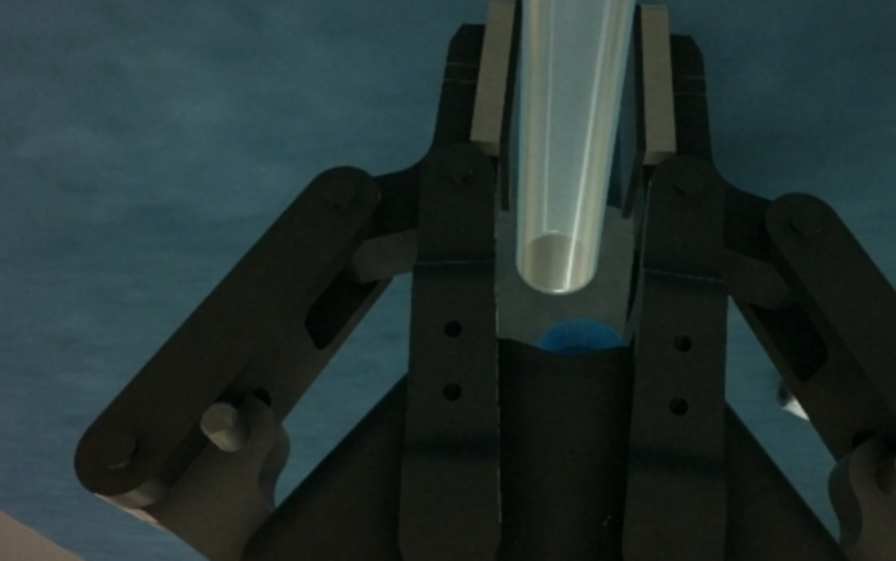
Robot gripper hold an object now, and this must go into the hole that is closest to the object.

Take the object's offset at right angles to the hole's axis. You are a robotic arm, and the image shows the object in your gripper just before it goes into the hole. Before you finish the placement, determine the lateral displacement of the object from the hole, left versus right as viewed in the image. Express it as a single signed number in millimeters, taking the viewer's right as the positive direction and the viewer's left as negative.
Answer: -10.0 mm
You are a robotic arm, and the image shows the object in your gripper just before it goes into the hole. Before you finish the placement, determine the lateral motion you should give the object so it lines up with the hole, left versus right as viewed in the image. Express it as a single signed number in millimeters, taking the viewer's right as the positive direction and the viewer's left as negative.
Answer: +10.0 mm
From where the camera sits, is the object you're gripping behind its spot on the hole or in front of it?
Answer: Behind
